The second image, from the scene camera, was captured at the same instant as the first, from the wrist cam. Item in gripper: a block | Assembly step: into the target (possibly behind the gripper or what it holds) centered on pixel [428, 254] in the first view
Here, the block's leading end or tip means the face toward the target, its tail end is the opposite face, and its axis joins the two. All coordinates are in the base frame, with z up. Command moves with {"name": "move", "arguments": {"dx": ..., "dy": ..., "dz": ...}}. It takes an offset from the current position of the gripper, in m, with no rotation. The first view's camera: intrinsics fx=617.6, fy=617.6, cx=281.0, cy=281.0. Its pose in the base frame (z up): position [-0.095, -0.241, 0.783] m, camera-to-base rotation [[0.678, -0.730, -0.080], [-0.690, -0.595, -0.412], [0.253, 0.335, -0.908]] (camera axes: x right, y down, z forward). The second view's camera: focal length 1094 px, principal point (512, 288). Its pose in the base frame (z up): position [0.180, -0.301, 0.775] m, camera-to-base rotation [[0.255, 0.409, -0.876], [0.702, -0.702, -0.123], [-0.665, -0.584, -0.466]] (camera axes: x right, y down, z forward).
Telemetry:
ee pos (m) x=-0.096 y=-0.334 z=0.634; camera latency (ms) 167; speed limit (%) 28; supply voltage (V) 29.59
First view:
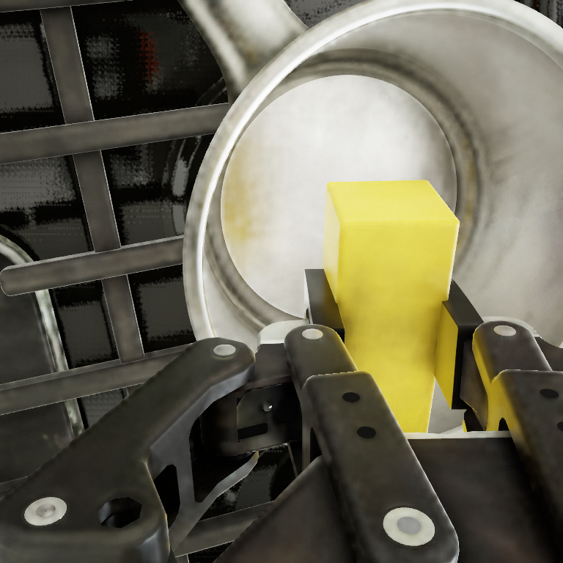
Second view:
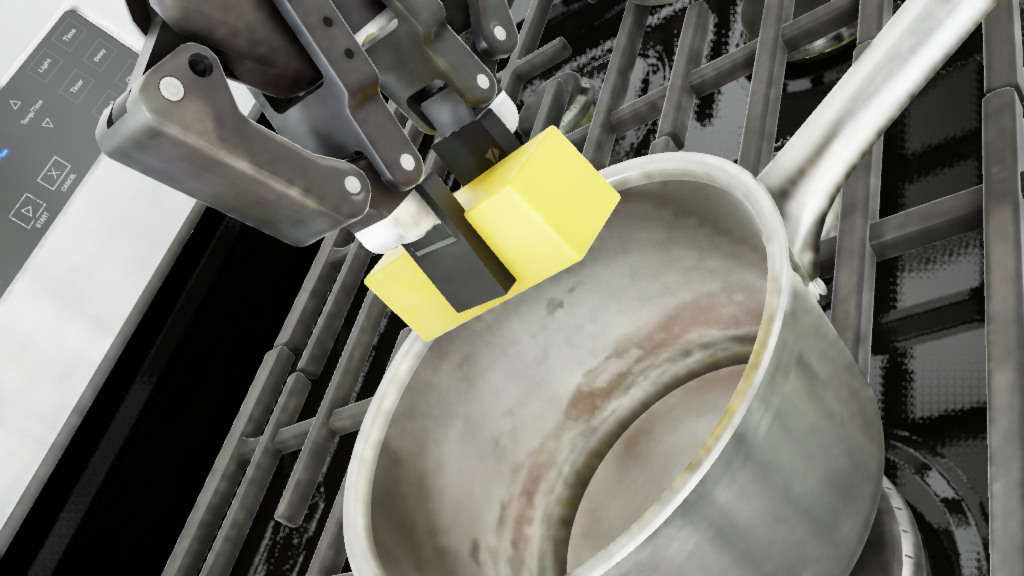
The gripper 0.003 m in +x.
{"name": "move", "arguments": {"dx": 0.003, "dy": 0.000, "dz": 0.000}}
